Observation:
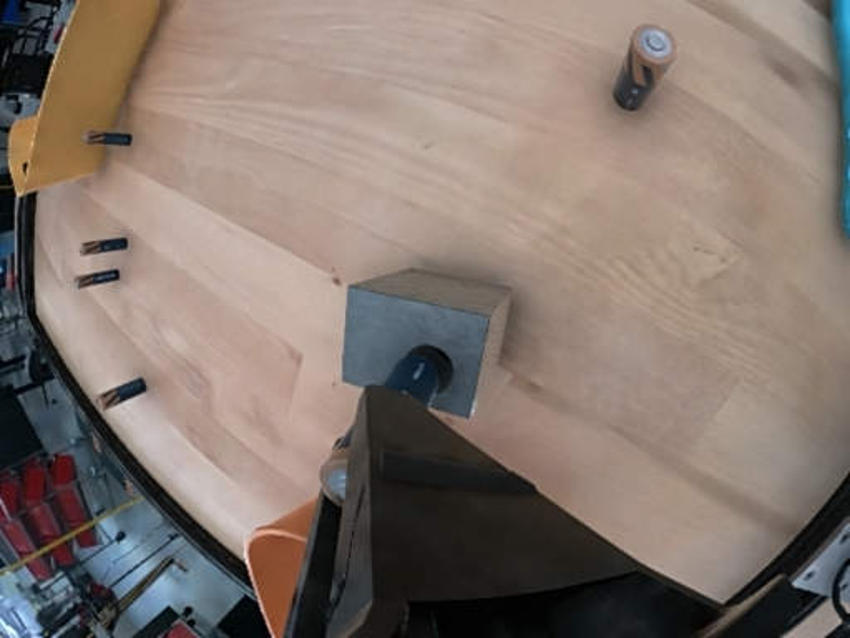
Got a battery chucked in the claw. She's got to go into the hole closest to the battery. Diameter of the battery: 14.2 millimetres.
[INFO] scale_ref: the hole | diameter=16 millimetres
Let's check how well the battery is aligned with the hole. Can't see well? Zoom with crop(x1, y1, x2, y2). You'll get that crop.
crop(330, 310, 500, 480)
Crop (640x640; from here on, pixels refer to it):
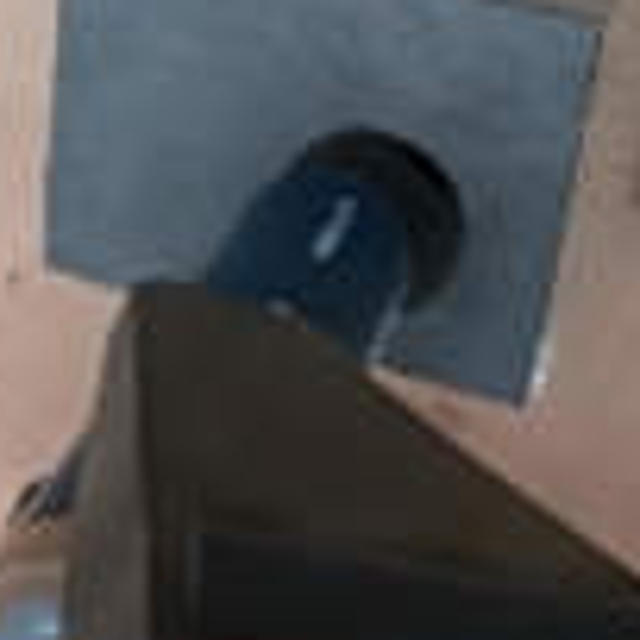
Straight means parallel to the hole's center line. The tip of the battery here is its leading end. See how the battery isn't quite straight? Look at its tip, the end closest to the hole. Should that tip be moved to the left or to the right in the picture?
Right
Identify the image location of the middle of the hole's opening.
[368, 224]
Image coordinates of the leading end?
[324, 250]
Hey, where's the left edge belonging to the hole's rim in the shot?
[274, 212]
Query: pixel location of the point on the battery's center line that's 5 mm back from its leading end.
[307, 279]
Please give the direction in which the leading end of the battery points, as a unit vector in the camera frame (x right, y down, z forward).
[0.23, -0.30, 0.93]
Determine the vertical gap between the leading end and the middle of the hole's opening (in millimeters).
3.6
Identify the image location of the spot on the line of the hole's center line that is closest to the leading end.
[353, 240]
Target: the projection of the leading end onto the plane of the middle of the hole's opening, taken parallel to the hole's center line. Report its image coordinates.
[340, 234]
